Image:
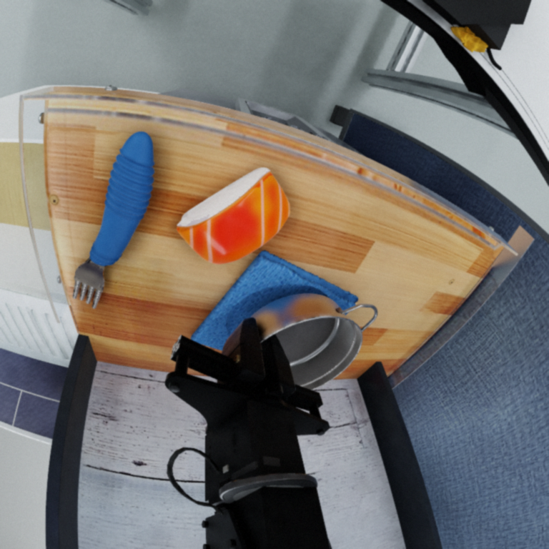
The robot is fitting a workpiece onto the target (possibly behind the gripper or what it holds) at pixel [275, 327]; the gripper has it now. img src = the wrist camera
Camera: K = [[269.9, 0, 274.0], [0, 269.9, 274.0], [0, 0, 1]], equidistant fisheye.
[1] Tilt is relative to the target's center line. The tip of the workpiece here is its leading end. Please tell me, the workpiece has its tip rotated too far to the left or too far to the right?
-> Too far to the left.
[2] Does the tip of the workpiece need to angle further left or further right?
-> Further right
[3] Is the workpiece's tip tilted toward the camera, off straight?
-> No.
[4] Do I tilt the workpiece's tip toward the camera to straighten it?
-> Yes.
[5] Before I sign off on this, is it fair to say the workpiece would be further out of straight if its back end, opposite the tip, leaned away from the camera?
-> No
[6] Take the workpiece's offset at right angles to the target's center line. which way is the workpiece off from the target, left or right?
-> right
